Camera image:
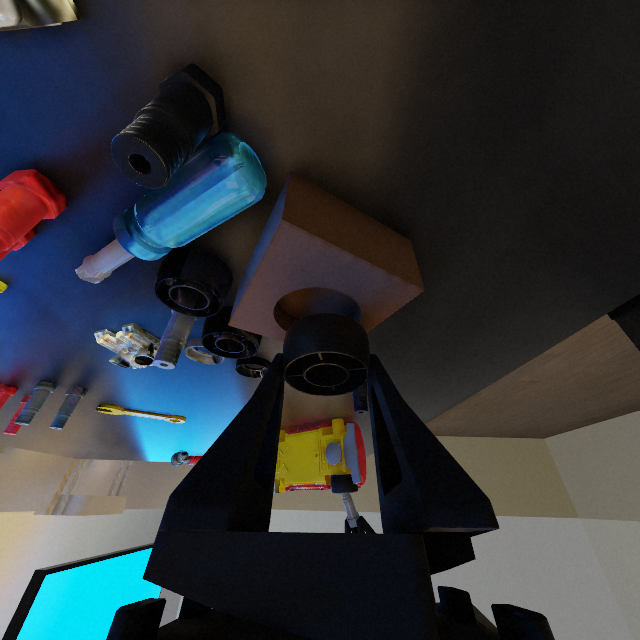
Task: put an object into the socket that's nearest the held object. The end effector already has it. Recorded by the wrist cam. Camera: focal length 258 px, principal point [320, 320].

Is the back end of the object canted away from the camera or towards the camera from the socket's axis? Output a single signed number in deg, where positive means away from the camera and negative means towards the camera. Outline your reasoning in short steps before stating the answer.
Leading end at [326, 340]
20 mm back along its center line: [326, 371]
If it were straight, that would be at [325, 373]
The difference has a component of 2.0 px towards the camera
At about 0.8 px/mm, that's 2.0 / 0.8 = 2.5 mm
Its back end leans asin(2.5 / 20) = 7° that way, so its leading end points away from the camera
Answer: -7

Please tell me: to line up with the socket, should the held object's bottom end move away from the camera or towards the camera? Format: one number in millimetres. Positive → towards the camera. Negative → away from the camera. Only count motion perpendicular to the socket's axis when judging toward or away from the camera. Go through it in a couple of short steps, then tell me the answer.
Leading end at [326, 340], socket at [317, 317]
Gap along the axis ≈ 9.9 mm
Pushed straight in, it lands at [326, 326]
Its miss has a component of 9.0 px away from the camera
Scale that way ≈ 1.0 px/mm
Offset = 9.0 / 1.0 = 9.0 mm
Answer: 9.0

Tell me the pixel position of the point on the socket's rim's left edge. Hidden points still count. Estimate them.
[273, 316]

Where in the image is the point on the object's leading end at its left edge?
[284, 340]

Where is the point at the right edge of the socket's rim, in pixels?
[361, 318]

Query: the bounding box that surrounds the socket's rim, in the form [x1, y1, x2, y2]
[273, 287, 361, 339]

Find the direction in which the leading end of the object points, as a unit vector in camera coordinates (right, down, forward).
[0.01, -0.74, 0.68]

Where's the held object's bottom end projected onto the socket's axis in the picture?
[316, 332]
